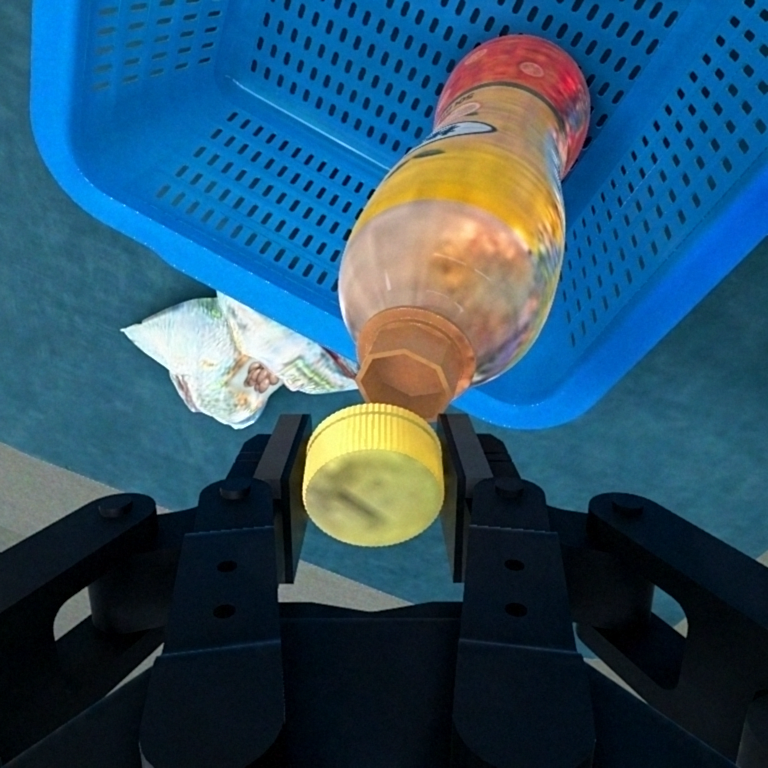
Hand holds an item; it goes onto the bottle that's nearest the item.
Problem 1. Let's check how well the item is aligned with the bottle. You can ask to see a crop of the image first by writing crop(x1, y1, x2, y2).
crop(260, 300, 510, 550)
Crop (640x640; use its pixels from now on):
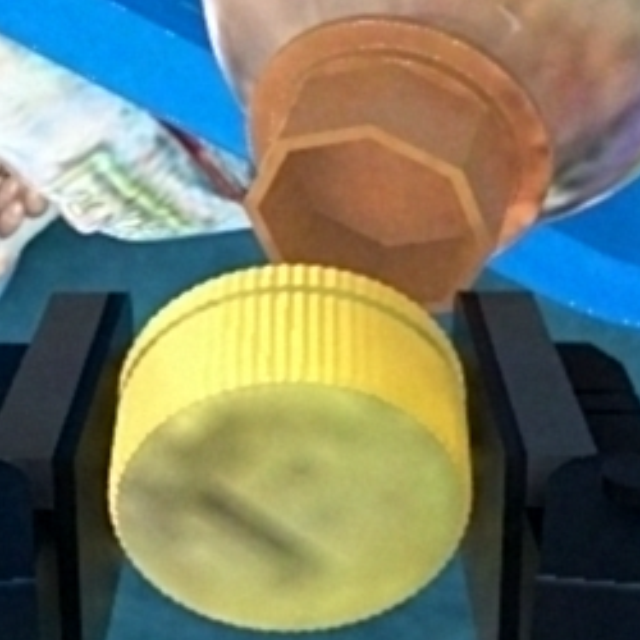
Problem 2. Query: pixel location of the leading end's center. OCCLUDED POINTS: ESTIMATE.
(292, 401)
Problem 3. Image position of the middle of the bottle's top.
(365, 228)
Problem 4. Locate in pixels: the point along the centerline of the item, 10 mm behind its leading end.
(292, 481)
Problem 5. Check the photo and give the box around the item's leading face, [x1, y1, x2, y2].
[119, 263, 465, 523]
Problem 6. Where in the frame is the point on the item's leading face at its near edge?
(335, 266)
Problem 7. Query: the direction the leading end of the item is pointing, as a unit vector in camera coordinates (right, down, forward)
[-0.01, -0.58, 0.82]
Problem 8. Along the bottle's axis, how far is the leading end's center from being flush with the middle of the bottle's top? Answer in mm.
22.3 mm
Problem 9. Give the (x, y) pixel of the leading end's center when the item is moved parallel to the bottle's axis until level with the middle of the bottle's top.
(354, 239)
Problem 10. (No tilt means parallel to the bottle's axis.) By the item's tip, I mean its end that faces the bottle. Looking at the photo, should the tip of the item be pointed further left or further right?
It should be pointed further right.
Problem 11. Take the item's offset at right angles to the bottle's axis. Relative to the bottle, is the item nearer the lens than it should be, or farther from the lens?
Farther
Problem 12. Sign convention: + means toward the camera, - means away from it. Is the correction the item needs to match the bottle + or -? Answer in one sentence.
The correction is +.
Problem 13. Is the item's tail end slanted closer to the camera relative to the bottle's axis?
Yes
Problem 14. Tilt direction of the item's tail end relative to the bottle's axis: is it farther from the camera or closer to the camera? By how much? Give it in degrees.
9 deg closer
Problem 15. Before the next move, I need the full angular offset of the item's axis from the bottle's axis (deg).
17
